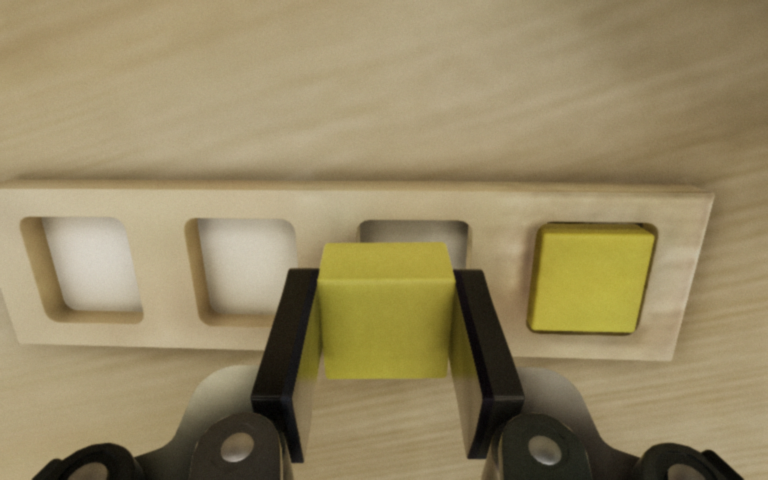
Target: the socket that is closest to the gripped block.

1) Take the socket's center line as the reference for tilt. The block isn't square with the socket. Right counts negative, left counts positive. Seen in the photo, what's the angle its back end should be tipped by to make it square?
4°

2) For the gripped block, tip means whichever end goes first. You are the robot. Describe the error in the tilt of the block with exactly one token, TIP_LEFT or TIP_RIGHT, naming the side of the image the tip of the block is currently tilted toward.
TIP_LEFT

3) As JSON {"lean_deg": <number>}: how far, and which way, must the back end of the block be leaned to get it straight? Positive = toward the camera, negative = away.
{"lean_deg": 10}

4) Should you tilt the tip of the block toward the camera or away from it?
away

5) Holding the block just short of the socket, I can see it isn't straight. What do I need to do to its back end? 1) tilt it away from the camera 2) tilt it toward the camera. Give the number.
2

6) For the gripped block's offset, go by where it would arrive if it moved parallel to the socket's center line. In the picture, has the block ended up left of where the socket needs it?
Yes

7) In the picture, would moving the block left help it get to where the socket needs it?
No

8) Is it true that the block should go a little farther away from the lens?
Yes
